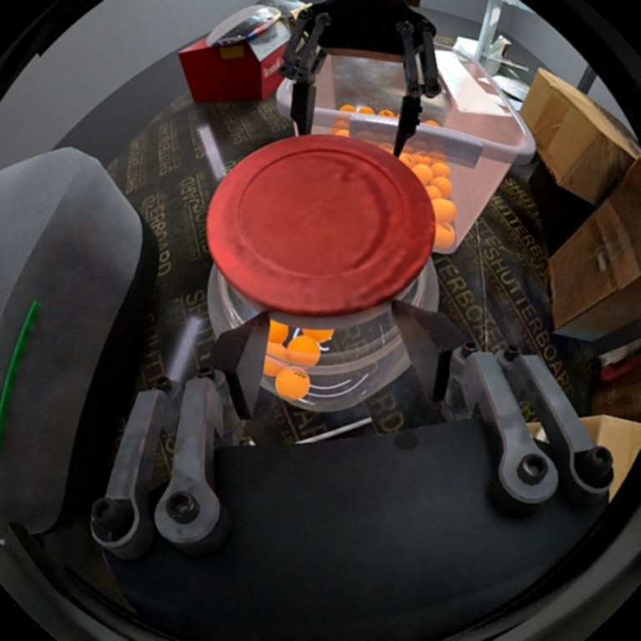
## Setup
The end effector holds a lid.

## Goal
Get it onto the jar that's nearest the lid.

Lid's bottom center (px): [321, 225]
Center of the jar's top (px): [321, 253]
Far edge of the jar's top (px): [318, 181]
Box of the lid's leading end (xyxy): [216, 156, 425, 329]
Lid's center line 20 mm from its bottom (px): [320, 204]
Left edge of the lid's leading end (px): [217, 232]
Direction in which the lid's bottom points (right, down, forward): [0.01, 0.29, 0.96]
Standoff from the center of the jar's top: 17.9 mm
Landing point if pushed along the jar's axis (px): [321, 243]
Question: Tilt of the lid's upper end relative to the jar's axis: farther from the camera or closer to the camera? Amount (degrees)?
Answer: Closer, 4°
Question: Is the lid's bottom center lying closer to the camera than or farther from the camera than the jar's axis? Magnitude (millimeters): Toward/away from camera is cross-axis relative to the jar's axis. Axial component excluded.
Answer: Farther, 8.4 mm
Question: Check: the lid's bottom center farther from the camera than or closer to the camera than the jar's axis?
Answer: Farther
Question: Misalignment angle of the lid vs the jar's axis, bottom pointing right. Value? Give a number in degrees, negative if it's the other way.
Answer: -1
